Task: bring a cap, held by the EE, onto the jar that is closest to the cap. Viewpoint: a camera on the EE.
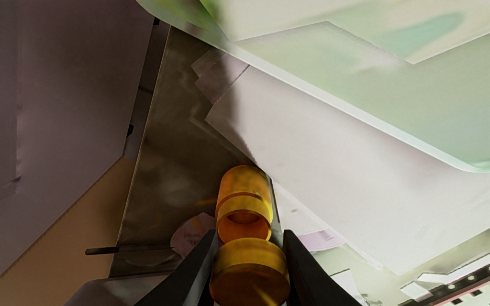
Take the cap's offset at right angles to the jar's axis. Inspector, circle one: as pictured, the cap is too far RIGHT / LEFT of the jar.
Right
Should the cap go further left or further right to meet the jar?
left
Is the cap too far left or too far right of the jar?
right
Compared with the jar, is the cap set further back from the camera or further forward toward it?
Further back
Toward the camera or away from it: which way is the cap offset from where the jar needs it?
Away
